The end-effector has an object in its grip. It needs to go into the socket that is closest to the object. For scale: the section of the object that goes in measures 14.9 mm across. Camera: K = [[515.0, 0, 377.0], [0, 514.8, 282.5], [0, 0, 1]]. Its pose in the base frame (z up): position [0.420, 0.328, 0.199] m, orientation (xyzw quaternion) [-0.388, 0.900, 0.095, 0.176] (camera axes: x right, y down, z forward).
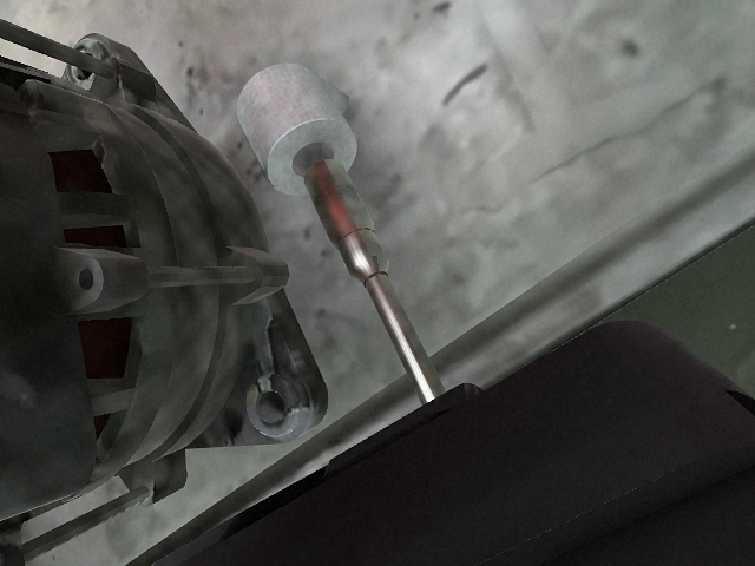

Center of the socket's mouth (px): (313, 160)
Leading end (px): (323, 174)
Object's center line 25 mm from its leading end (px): (350, 229)
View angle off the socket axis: 47 deg
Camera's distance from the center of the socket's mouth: 18.7 cm
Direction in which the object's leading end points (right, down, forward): [-0.39, -0.79, 0.47]
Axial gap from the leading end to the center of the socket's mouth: 10 mm
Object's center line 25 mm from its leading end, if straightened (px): (354, 227)
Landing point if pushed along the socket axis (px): (312, 155)
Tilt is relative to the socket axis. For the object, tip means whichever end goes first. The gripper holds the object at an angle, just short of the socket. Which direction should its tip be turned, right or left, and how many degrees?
Left, 3 degrees
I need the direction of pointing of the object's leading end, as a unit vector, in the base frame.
[0.94, -0.13, -0.31]
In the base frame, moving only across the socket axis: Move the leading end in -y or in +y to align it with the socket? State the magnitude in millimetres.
1 mm +y
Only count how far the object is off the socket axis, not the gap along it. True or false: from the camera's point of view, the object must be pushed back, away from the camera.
True
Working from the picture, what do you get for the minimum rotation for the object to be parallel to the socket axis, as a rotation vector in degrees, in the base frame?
[1, -2, 3]
